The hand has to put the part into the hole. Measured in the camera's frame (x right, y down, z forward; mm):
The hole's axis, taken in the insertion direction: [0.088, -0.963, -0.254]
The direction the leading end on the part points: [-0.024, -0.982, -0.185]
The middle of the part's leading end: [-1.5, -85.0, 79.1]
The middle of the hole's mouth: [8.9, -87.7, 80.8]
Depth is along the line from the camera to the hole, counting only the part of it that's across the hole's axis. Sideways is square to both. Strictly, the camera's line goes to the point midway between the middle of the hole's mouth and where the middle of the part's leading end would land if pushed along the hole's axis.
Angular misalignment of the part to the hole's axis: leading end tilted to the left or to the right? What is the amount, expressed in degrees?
6° left
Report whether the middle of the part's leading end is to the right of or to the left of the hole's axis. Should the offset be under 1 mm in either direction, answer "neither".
Left
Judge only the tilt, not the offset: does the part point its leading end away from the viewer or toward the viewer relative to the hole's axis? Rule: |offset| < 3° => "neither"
Away
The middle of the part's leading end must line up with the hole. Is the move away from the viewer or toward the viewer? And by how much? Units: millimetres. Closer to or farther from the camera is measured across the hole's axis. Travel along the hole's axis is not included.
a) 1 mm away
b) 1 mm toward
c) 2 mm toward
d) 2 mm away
d
